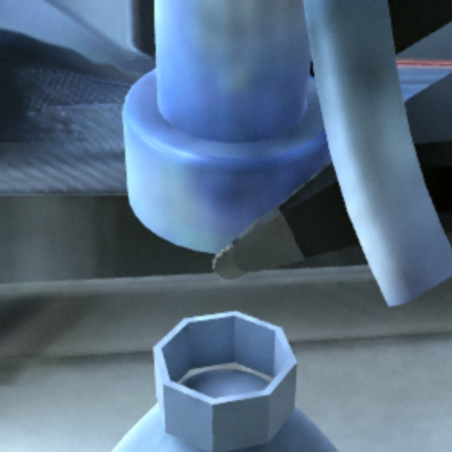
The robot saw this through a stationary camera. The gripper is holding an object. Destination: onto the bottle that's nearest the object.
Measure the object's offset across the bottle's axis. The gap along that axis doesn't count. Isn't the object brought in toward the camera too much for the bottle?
Yes
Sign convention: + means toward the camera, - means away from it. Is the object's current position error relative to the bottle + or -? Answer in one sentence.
The error is +.
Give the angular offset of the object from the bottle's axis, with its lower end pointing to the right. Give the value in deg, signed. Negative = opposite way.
-1
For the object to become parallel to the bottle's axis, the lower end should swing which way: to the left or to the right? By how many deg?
Right, 1 degree
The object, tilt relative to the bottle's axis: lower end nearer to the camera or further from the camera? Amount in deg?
Further, 7 degrees
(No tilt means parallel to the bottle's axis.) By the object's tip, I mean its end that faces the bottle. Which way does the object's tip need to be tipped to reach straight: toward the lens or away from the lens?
Toward the lens, by 7°.
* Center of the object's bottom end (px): (229, 189)
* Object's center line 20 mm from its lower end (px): (233, 78)
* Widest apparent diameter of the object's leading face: 202 px
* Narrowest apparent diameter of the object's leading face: 119 px
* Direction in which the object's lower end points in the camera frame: [-0.06, 0.75, 0.66]
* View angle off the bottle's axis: 50 degrees
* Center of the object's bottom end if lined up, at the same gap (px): (224, 181)
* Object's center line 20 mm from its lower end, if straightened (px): (229, 70)
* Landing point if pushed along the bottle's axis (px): (229, 363)
